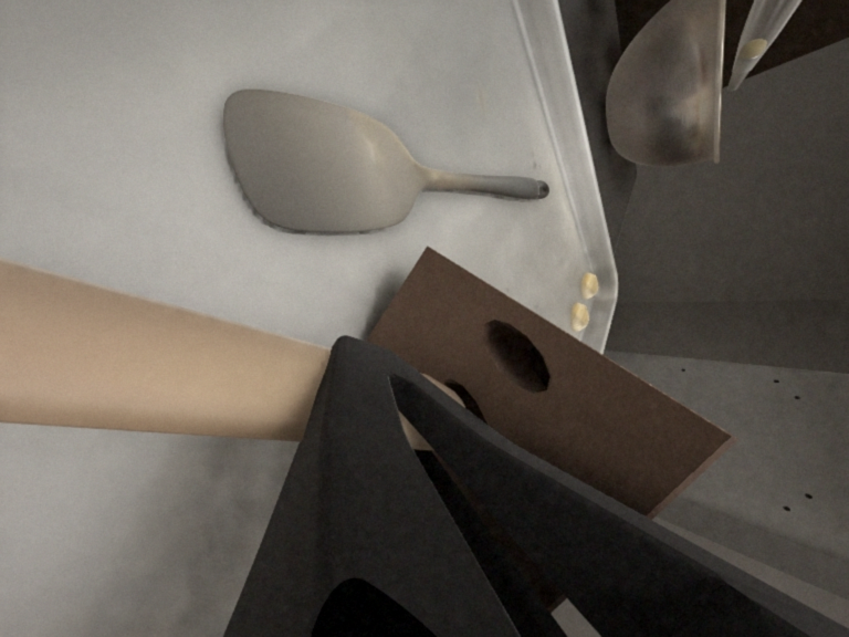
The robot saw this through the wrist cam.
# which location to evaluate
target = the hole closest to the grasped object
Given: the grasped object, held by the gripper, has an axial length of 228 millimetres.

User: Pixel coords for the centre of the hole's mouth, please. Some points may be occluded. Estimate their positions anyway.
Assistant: (462, 415)

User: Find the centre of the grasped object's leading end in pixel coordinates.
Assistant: (454, 412)

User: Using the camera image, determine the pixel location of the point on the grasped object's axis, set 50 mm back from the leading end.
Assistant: (259, 376)

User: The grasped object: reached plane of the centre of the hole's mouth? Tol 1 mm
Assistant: No

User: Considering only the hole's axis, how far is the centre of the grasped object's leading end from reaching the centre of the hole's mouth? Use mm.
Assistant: 6.6 mm

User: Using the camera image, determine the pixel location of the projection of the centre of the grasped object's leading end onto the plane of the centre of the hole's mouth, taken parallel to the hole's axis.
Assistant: (468, 414)

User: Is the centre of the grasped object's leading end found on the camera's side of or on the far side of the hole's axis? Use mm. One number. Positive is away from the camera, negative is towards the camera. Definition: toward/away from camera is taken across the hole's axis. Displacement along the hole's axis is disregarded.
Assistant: -1.9

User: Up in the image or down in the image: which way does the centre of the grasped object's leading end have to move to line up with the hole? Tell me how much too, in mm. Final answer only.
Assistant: Down, 0.5 mm

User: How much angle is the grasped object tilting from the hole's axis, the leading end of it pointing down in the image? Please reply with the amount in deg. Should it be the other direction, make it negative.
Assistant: 2

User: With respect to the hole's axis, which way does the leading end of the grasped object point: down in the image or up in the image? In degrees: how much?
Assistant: Down, 2 degrees
